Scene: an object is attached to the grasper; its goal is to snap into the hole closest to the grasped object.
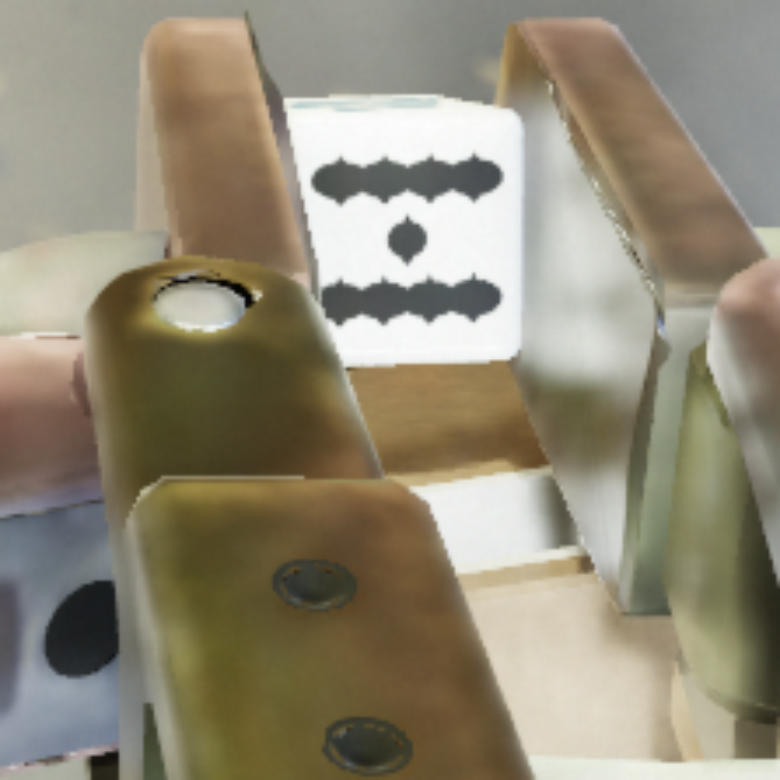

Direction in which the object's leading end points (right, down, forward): [0.01, 1.00, 0.02]
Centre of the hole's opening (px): (460, 524)

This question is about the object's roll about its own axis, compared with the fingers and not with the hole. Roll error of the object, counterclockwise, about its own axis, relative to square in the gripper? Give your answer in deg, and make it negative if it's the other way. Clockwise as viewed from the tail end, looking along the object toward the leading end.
8
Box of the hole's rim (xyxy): [307, 471, 632, 582]

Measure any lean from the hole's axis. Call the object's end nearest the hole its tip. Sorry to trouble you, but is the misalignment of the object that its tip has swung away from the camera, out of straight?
No

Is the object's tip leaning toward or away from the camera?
It's leaning toward the camera.
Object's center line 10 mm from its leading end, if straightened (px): (343, 194)
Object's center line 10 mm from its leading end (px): (366, 192)
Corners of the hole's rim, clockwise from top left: (307, 511), (566, 471), (632, 538), (343, 582)
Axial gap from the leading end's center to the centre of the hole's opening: 12.3 mm

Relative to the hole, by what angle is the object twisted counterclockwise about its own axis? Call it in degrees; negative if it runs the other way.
9

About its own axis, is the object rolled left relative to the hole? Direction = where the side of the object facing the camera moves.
No

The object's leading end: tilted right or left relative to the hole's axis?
Left

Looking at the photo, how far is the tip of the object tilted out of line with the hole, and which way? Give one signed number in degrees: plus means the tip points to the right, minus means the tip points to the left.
-8°

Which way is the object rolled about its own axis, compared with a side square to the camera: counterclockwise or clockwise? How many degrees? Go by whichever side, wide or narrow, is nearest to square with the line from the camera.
17° counterclockwise
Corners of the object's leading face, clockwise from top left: (219, 331), (442, 324), (529, 363), (284, 372)
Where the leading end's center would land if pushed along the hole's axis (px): (396, 532)
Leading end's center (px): (367, 346)
